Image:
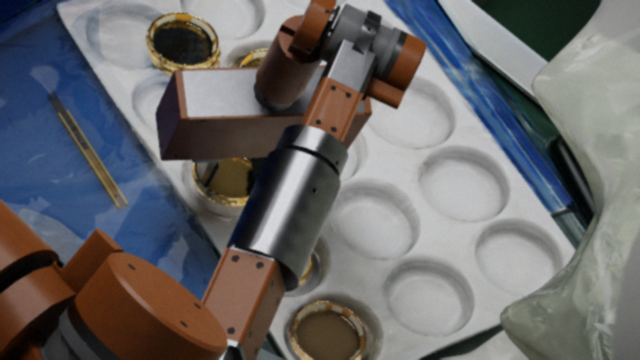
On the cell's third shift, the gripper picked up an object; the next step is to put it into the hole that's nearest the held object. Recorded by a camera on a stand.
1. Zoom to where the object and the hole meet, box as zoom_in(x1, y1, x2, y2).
zoom_in(120, 80, 320, 280)
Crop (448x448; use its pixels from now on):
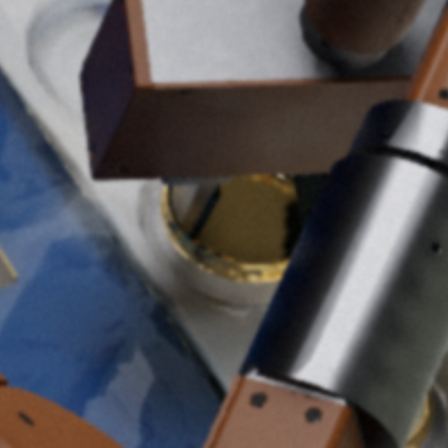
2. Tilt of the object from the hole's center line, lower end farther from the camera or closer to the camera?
Closer
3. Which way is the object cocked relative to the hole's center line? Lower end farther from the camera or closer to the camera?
Closer
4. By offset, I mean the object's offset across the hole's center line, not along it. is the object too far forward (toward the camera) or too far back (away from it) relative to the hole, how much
too far forward, 10 mm
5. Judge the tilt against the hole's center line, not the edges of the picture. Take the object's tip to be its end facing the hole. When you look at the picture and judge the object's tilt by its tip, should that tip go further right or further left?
The tip should go further left.
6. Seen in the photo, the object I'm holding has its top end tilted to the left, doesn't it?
Yes
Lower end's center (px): (244, 220)
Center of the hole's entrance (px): (244, 216)
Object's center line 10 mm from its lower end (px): (248, 203)
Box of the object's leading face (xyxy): [161, 158, 327, 285]
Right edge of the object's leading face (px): (325, 243)
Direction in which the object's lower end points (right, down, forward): [-0.18, 0.66, 0.73]
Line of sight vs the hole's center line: 39°
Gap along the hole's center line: 11 mm
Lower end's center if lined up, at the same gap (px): (249, 200)
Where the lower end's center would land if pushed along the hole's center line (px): (239, 237)
